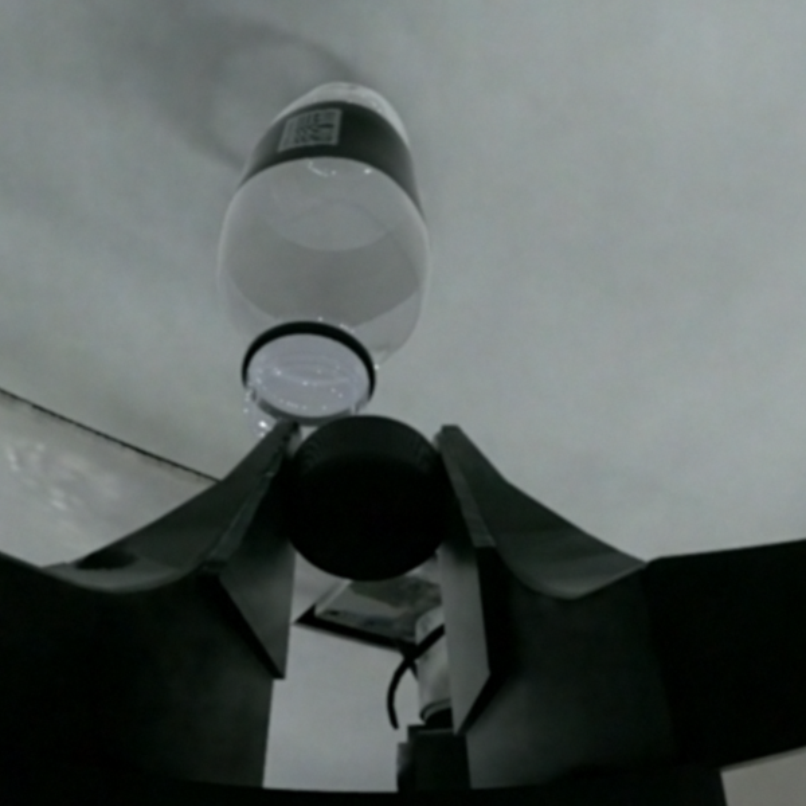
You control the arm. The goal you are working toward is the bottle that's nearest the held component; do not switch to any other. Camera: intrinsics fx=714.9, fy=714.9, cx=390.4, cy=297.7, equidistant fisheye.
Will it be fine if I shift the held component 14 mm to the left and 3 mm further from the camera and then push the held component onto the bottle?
No. Swing the held component's tail end 15° further from the camera, pivoting on its leading end. Then make that move, and slide it straight on.
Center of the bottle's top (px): (303, 424)
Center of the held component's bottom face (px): (366, 480)
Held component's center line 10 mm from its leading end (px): (365, 511)
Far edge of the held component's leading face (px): (360, 538)
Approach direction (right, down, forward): [-0.01, -0.59, 0.81]
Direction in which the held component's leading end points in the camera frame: [-0.01, -0.36, 0.93]
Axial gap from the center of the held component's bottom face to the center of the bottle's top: 17 mm
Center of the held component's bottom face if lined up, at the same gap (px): (296, 484)
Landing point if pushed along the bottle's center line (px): (368, 419)
